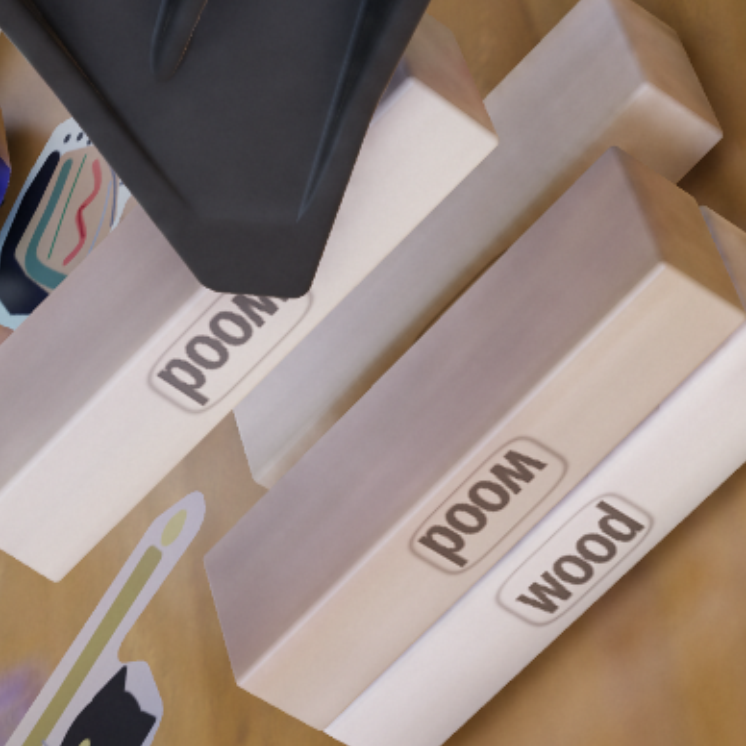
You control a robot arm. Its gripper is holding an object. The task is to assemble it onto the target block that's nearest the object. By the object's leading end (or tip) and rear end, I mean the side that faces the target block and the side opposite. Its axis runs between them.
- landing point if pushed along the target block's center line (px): (423, 412)
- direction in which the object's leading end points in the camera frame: [0.72, 0.49, 0.49]
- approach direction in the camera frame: [0.74, 0.46, 0.49]
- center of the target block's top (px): (421, 415)
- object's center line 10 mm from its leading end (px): (193, 267)
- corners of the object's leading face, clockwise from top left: (454, 30), (504, 143), (57, 587), (26, 463)

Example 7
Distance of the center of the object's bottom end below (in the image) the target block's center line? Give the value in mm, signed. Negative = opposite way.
-0.4
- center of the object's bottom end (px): (255, 309)
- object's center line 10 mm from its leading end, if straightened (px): (191, 270)

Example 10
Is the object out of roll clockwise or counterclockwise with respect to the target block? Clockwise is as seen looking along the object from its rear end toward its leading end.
counterclockwise

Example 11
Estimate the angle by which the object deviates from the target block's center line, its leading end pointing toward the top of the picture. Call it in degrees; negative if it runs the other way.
-2.4

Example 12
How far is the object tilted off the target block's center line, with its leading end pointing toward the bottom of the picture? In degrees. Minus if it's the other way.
2.4
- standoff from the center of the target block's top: 27.0 mm
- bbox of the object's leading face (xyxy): [26, 30, 504, 587]
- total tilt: 2.4°
